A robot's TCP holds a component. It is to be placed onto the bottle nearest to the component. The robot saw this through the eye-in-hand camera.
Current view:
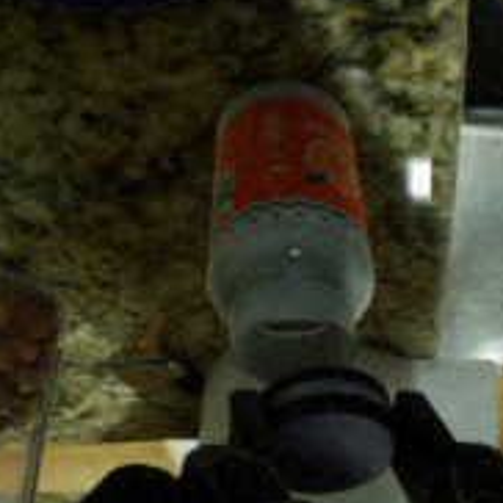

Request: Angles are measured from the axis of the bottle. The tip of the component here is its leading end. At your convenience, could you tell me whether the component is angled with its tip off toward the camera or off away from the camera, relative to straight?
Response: Away

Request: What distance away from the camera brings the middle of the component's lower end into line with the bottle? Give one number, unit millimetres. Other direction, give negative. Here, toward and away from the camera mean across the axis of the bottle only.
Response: -10

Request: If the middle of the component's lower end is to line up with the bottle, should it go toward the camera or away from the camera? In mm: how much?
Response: Toward, 10 mm

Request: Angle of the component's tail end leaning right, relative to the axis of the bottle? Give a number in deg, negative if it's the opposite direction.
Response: +4

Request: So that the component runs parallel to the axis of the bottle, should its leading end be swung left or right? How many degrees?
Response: Right, 4°

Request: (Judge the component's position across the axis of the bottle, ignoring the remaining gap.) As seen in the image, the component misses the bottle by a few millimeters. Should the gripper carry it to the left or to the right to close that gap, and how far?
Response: To the left, 7 mm

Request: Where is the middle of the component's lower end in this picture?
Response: [321, 414]

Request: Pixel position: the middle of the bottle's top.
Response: [293, 353]

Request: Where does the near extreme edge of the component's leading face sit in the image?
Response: [319, 364]

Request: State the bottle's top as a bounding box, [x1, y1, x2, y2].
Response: [228, 313, 357, 387]

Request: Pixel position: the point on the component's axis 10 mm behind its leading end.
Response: [324, 442]

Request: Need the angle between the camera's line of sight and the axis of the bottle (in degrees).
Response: 56°

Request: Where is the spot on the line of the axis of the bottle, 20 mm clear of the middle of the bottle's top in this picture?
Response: [294, 416]

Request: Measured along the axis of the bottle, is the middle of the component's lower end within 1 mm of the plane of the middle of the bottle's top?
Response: No

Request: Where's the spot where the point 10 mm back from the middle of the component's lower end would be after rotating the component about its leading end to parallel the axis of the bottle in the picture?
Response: [322, 446]

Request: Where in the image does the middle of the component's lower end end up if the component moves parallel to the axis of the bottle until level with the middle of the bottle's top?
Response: [319, 371]
